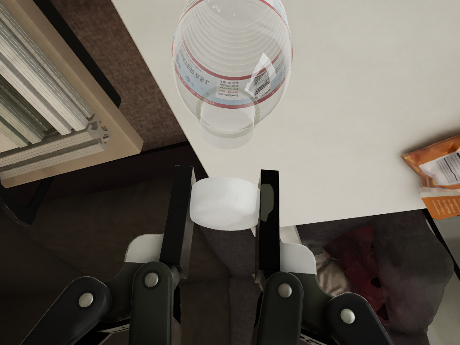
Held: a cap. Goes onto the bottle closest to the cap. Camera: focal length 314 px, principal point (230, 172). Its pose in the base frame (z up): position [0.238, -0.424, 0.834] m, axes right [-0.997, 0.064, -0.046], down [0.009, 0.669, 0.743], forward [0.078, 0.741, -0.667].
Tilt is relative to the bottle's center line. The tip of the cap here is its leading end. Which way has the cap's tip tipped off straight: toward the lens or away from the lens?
Toward the lens, by 13.8°.

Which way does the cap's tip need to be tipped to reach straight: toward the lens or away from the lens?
Away from the lens, by 13.8°.

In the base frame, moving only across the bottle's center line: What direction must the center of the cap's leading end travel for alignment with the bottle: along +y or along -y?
-y

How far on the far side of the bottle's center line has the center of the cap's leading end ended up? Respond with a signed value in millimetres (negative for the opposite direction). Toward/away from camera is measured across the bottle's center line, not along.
+14

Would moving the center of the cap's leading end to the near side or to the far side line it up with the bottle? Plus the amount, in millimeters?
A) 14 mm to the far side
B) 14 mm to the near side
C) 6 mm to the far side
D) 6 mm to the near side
B

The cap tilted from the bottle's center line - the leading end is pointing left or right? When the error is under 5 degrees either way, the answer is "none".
none

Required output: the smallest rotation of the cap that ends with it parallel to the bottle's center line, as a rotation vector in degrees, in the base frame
[14, -2, 0]

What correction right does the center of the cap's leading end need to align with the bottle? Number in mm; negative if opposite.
-2

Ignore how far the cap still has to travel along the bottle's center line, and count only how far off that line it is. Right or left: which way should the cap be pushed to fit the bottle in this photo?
It should be pushed to the left.
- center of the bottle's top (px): (226, 129)
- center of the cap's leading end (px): (226, 192)
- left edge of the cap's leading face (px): (190, 189)
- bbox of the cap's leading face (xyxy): [190, 176, 262, 206]
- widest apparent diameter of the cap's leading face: 72 px
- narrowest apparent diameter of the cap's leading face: 30 px
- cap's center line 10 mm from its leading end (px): (224, 216)
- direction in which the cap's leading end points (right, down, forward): [0.07, -0.88, 0.47]
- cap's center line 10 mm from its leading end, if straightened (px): (225, 213)
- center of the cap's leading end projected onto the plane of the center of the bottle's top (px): (229, 154)
